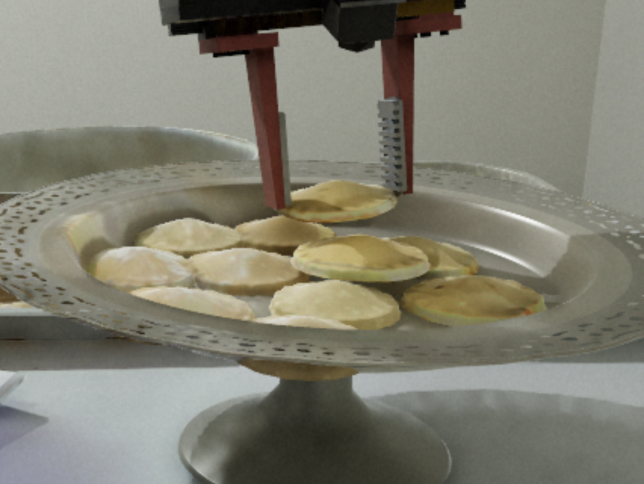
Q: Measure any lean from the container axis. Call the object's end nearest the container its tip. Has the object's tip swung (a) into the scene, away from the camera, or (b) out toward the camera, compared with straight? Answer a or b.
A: a
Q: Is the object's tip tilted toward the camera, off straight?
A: No.
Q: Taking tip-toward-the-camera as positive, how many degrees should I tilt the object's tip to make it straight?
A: 2 degrees
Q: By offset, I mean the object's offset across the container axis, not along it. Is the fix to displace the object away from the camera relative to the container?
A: No
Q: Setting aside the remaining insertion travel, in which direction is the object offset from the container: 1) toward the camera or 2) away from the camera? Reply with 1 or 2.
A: 2
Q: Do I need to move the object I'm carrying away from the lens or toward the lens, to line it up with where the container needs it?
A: I need to move it toward the lens.
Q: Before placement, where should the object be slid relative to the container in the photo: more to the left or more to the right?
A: It should be slid more to the left.
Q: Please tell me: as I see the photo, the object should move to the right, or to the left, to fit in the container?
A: To the left
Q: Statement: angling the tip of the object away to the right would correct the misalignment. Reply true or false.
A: false
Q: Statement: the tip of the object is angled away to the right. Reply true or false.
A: true
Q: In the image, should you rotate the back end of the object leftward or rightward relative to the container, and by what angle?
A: Rightward, 4°
